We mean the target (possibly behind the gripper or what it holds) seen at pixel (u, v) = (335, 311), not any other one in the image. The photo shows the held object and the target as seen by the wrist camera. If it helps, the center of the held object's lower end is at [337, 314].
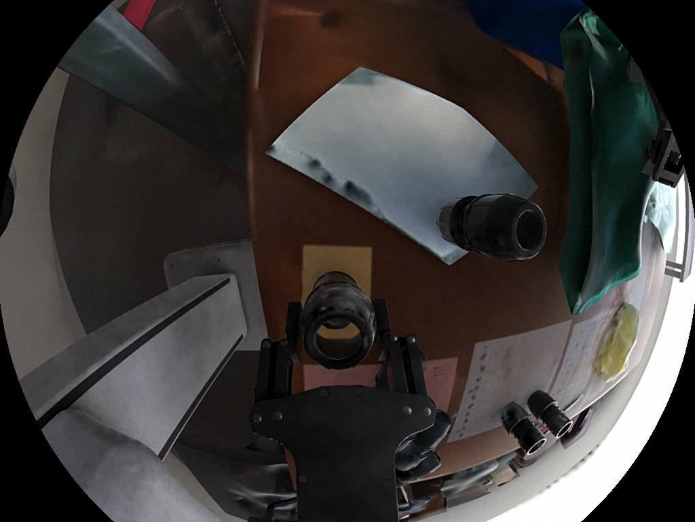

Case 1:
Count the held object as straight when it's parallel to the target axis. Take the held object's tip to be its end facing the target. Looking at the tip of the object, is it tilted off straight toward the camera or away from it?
Away
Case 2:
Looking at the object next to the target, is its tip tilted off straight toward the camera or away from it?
Its tip is tilted off away from the camera.
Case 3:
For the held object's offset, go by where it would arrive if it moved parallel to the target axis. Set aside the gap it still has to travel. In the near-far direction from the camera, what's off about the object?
It's too near the camera.
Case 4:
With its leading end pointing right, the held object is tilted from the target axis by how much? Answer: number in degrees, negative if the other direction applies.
0
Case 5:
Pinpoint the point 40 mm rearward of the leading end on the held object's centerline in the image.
[338, 336]
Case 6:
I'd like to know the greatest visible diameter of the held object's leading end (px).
69 px
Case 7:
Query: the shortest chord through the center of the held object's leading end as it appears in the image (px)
65 px
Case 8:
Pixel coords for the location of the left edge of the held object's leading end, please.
[303, 313]
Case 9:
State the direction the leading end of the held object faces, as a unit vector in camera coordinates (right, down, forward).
[-0.04, -0.08, 1.00]
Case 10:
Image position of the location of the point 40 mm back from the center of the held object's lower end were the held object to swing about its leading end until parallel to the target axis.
[337, 344]
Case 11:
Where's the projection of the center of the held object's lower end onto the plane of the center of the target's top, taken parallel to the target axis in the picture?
[338, 297]
